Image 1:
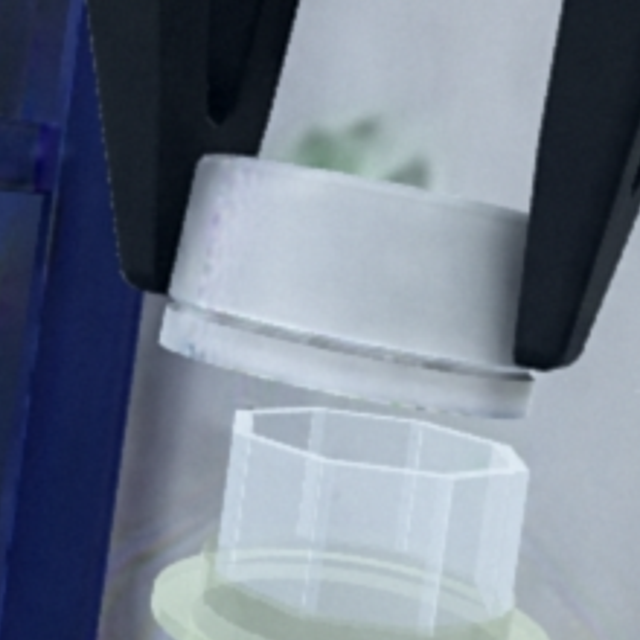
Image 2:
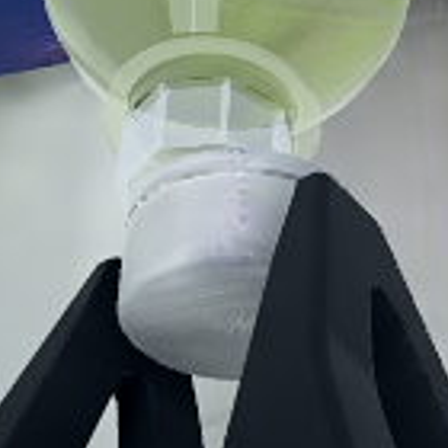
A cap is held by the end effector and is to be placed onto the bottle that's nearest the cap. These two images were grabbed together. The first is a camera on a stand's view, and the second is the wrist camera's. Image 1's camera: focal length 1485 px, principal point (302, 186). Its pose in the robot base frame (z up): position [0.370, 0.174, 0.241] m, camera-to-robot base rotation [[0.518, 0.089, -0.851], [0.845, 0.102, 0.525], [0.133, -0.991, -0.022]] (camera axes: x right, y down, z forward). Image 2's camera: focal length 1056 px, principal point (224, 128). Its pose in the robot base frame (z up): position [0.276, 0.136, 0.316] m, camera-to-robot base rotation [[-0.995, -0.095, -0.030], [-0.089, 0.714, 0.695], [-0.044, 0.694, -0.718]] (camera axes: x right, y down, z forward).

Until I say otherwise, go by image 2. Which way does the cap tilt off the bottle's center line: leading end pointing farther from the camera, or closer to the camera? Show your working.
If it were straight, the cap would be seen about 49° from end-on
It's seen about 54° from end-on
Its back end leans 54 - 49 = 5° farther from the camera, so its leading end points closer to the camera
=> Closer
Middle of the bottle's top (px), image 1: (376, 439)
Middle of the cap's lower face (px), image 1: (343, 376)
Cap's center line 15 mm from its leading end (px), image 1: (377, 198)
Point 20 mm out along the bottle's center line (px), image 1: (409, 191)
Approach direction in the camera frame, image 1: [-0.13, 0.99, 0.02]
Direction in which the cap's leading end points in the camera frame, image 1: [-0.19, 0.98, -0.03]
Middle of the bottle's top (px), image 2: (205, 198)
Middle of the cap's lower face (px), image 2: (243, 222)
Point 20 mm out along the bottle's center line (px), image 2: (195, 319)
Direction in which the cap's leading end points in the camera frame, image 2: [0.04, -0.75, 0.66]
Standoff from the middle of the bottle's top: 4.0 mm
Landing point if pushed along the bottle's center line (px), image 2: (243, 200)
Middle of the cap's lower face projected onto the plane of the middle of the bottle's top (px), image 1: (336, 424)

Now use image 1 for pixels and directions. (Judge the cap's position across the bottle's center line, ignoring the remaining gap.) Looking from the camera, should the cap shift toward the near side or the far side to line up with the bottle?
Near side

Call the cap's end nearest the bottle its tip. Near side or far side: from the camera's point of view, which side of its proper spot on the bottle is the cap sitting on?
Far side

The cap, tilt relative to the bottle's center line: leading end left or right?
Left

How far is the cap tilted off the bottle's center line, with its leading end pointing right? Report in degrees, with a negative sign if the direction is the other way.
-3
